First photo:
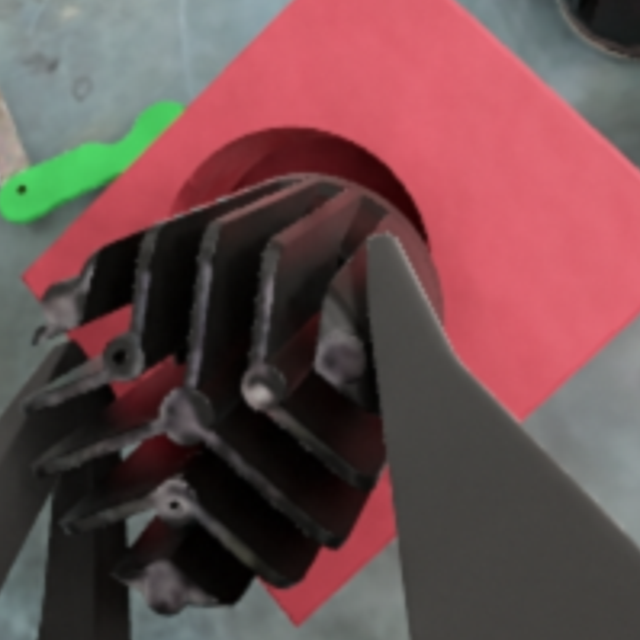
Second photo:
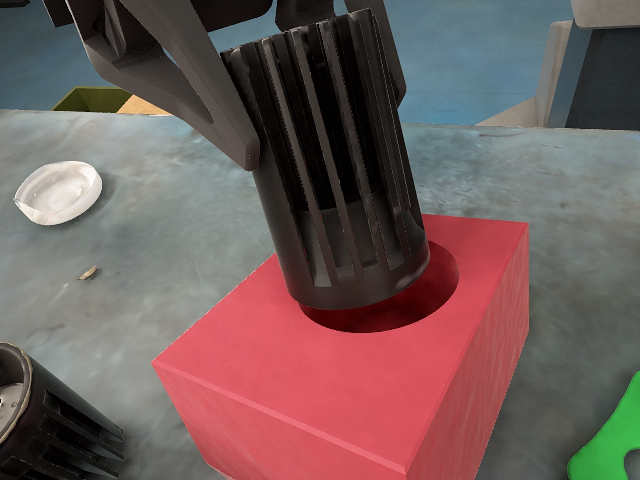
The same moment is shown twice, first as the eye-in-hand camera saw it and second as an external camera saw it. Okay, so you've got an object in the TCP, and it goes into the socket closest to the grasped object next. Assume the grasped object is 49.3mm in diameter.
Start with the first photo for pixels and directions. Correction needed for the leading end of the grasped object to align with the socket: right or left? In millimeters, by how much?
4 mm left
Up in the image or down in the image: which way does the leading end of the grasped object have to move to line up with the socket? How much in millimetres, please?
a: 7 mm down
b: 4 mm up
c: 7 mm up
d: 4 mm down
c
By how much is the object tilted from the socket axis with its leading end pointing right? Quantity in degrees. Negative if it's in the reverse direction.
-1
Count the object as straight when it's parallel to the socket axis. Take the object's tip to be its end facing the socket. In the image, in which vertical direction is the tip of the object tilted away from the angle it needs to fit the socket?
Up
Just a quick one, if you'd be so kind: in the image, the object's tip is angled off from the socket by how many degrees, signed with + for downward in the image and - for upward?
-3°
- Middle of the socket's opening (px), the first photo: [290, 265]
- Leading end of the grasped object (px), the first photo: [309, 306]
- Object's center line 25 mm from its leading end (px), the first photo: [280, 332]
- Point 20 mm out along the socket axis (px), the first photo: [263, 273]
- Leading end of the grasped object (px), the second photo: [356, 265]
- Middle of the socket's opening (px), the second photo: [375, 277]
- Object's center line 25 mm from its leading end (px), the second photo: [338, 198]
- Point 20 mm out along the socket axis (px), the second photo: [364, 224]
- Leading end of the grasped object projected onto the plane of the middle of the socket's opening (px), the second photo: [357, 269]
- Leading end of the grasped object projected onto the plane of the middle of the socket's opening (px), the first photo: [311, 305]
